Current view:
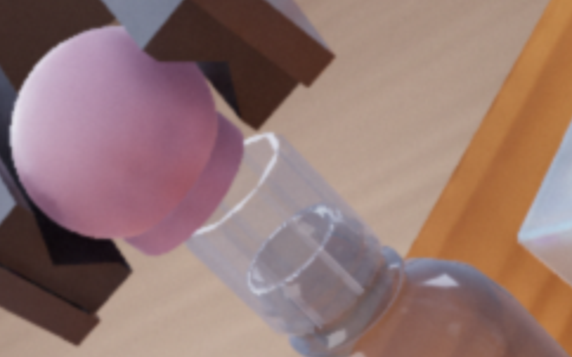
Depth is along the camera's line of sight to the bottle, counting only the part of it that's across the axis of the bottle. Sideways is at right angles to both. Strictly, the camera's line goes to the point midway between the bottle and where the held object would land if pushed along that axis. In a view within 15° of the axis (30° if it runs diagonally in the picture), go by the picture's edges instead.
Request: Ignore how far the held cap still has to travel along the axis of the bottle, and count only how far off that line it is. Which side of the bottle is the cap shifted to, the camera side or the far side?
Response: The camera side, 5 mm.
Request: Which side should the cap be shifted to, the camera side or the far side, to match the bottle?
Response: The far side, 5 mm.
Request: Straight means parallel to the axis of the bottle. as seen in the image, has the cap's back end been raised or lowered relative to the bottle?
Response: it's been lowered.
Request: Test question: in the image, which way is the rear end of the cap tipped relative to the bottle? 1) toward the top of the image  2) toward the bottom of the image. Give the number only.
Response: 2
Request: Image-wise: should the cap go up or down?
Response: Up
